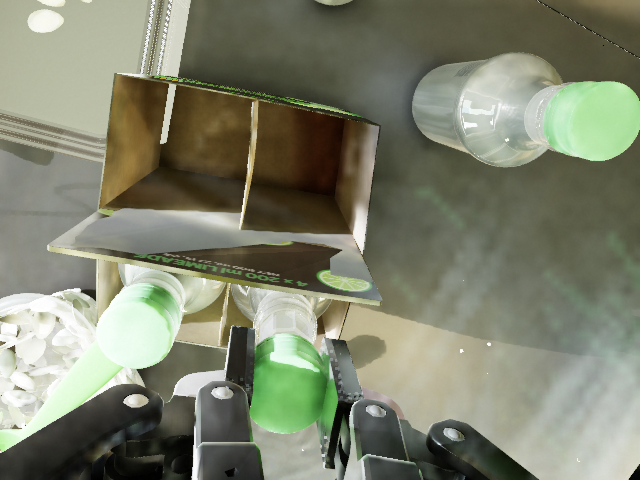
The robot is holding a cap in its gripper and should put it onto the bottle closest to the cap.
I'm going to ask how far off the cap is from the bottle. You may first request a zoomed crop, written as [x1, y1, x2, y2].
[230, 300, 380, 450]
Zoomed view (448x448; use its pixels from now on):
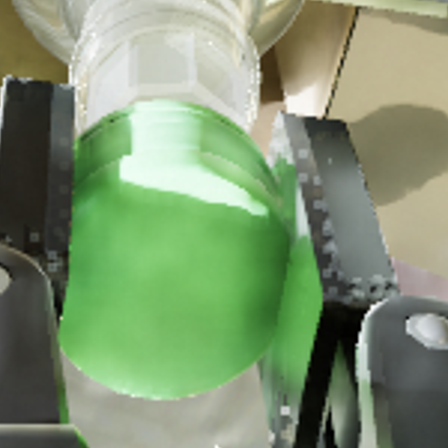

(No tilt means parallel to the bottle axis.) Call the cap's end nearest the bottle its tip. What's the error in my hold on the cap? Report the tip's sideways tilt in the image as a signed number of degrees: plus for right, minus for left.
-2°

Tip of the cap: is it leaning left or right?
Left.

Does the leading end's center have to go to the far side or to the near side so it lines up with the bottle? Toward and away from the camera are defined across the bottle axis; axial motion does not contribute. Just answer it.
far side

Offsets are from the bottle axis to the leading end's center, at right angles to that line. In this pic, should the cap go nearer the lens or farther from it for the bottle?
Farther

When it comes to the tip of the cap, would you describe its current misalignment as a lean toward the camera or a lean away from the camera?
Away

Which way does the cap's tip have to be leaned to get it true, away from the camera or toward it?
Toward

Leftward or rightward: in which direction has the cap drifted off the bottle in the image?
Leftward
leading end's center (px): (162, 206)
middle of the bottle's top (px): (167, 155)
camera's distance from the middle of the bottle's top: 18.5 cm
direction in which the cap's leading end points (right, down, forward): [-0.11, -0.21, 0.97]
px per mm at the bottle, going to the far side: 7.5
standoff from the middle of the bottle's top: 14.8 mm
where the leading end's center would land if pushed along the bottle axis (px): (160, 140)
